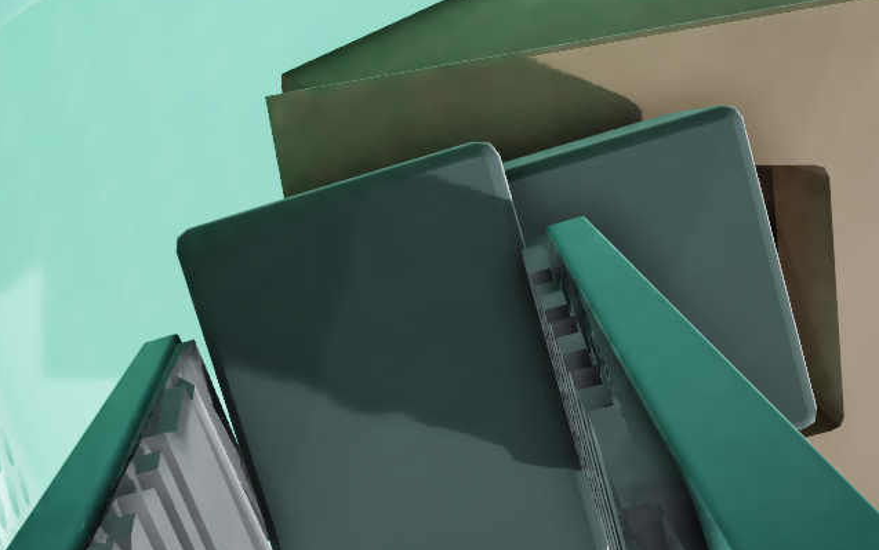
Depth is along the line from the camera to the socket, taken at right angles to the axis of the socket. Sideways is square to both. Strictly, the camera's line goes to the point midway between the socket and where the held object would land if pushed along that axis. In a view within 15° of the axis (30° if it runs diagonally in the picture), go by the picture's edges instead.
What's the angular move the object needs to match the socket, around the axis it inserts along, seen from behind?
8 degrees clockwise

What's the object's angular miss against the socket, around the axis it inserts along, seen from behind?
8 degrees counterclockwise

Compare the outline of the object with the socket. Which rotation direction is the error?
Counterclockwise

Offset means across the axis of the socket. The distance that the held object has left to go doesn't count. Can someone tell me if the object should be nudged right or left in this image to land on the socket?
It should be nudged right.

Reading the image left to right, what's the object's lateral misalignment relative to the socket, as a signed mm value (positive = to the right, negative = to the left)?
-13.0 mm

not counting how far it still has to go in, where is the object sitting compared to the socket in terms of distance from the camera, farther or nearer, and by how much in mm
nearer, 11.5 mm

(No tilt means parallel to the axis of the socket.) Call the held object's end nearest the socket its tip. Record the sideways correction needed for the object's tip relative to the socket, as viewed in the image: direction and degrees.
Right, 2°

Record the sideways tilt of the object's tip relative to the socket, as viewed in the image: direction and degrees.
Left, 2°

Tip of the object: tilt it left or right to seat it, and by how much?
Right by 2°

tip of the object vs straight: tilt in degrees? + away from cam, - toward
+5°

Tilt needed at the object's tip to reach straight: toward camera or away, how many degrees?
Toward, 5°

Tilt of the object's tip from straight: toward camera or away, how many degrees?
Away, 5°
